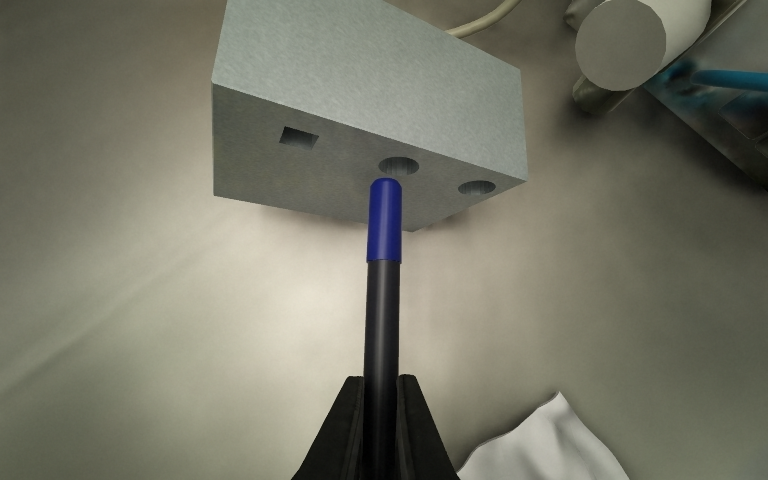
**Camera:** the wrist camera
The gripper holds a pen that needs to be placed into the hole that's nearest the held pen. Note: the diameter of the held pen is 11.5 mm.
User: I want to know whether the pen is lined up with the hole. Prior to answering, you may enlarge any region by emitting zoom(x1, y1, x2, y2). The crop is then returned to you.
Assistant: zoom(240, 120, 470, 350)
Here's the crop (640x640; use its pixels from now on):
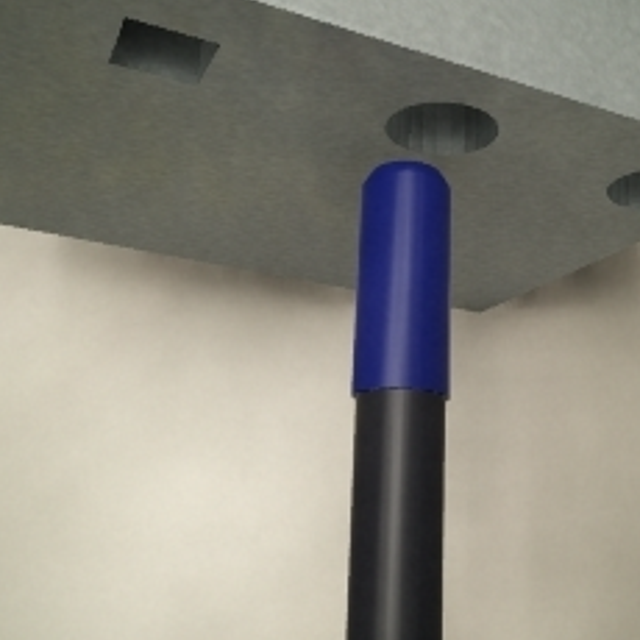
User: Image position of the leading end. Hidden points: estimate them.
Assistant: [406, 176]
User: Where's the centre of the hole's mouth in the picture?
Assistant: [441, 130]
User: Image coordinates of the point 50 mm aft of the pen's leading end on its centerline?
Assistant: [395, 593]
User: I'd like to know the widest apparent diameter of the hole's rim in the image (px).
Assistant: 114 px
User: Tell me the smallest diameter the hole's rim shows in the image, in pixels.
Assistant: 53 px
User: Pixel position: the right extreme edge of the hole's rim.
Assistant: [499, 132]
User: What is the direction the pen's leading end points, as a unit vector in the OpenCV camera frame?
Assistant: [0.03, -0.97, 0.26]
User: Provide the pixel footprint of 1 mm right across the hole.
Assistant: 7.5
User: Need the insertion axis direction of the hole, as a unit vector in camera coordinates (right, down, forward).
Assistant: [0.04, -0.97, 0.26]
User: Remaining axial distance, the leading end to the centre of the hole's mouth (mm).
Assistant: 9.2 mm
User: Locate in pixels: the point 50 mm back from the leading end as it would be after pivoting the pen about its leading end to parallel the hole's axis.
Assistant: [388, 592]
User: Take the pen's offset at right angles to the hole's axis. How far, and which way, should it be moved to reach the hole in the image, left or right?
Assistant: 4.3 mm right
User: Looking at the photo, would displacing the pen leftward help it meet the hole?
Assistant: No
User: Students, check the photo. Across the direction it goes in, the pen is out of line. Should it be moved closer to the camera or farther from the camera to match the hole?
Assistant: Farther
